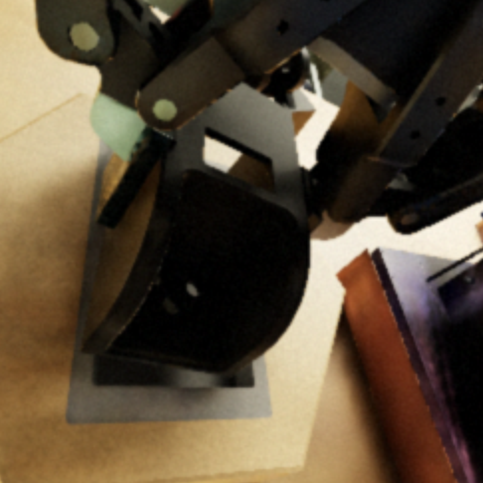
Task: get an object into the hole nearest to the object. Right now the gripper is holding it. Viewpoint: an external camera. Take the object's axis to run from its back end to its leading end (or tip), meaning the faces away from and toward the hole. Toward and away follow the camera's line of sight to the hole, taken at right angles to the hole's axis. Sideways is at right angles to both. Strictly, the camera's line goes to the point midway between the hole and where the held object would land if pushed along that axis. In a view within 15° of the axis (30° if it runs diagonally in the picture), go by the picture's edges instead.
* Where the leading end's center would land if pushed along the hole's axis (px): (169,251)
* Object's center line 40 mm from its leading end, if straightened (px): (230,172)
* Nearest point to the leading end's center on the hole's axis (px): (183,254)
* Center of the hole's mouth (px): (179,258)
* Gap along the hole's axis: 3.2 mm
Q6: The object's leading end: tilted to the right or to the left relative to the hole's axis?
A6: Left
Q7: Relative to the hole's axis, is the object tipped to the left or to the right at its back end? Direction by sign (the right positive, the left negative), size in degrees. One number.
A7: 3
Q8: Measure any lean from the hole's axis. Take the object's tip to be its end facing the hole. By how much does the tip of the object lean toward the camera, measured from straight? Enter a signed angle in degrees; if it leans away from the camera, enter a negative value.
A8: 3°
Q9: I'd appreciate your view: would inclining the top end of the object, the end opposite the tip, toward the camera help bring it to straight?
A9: Yes
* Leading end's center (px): (173,246)
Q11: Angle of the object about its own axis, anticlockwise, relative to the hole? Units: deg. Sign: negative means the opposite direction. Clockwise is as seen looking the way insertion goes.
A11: -5
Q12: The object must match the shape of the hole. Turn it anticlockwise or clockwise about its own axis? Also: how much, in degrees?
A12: Anticlockwise, 5 deg
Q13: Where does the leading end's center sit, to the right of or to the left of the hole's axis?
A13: Left
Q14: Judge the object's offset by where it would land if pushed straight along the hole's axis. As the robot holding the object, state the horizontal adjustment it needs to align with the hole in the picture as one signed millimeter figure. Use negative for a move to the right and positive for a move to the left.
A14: -4.1 mm
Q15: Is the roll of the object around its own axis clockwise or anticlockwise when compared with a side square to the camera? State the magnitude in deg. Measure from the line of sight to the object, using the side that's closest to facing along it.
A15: Anticlockwise, 29 deg
